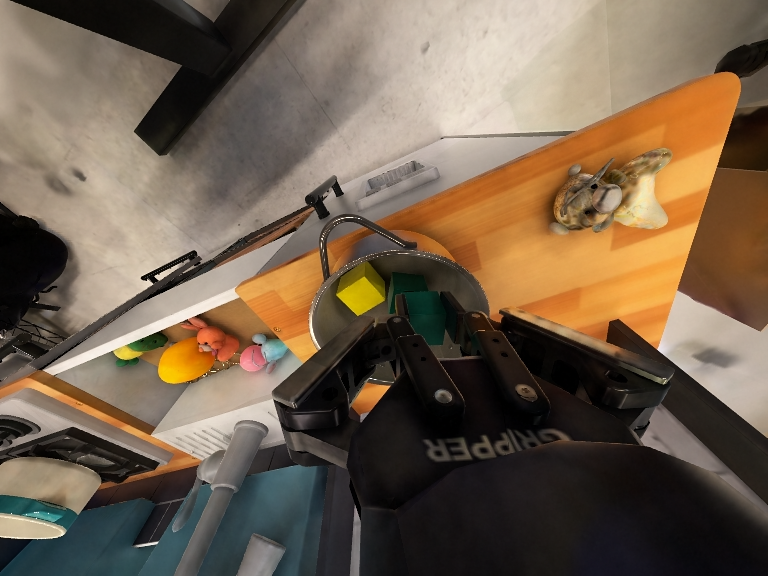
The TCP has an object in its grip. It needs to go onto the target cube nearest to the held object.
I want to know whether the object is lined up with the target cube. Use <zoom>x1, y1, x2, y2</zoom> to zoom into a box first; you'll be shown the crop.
<zoom>370, 250, 480, 360</zoom>
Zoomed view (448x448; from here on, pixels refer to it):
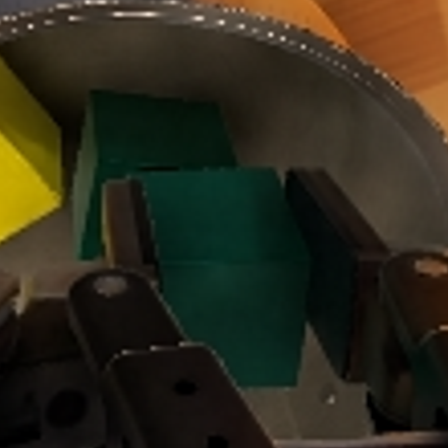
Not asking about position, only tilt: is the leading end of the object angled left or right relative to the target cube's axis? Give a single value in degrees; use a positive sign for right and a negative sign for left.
-1.8
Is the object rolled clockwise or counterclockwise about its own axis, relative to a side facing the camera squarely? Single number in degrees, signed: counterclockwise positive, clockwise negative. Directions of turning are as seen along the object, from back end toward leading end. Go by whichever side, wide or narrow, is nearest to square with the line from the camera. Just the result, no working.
-16.5
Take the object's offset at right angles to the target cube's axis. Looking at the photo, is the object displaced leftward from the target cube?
No
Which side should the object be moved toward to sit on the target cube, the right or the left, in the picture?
left
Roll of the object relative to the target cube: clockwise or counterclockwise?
counterclockwise
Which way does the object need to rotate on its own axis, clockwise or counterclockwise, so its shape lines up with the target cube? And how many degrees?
clockwise, 8.8°
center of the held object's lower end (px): (194, 230)
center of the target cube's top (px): (156, 226)
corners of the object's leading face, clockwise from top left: (123, 171), (275, 165), (260, 285), (120, 291)
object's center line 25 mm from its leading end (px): (219, 313)
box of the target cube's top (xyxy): [74, 159, 244, 287]
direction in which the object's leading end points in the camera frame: [-0.04, -0.51, 0.86]
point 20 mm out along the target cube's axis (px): (168, 292)
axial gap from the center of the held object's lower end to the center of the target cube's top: 4.4 mm
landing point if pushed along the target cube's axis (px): (191, 217)
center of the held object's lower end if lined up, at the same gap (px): (159, 240)
